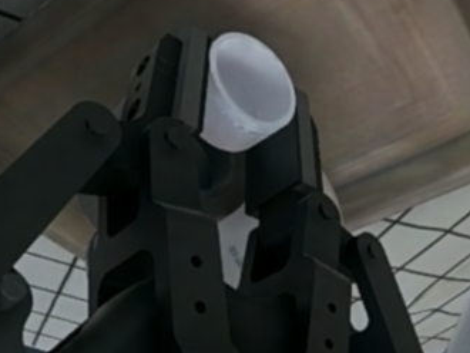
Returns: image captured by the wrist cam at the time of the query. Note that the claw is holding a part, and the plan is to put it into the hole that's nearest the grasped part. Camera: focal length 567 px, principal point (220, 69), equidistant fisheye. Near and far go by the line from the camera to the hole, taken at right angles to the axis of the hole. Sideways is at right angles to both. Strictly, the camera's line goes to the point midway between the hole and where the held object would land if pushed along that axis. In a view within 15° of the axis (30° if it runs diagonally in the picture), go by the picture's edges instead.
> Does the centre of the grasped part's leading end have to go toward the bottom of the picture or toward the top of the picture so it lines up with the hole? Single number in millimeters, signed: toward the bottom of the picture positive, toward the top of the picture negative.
2.8

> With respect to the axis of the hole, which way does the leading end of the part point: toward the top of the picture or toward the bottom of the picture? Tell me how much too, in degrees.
4 degrees up

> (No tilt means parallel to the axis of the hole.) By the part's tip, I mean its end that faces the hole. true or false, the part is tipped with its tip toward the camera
false

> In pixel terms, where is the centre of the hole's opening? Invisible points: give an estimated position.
(190, 144)

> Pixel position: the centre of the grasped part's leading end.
(219, 106)

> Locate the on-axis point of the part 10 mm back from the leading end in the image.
(240, 90)

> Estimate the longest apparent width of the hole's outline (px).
102

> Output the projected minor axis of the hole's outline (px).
66

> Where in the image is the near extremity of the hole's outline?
(164, 168)

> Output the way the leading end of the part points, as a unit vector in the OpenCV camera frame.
[-0.60, 0.49, 0.63]

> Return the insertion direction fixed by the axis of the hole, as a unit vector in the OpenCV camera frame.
[-0.60, 0.59, 0.54]

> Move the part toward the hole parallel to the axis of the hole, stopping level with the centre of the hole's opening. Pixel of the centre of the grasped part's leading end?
(187, 135)

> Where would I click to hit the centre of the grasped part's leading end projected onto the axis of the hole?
(222, 116)
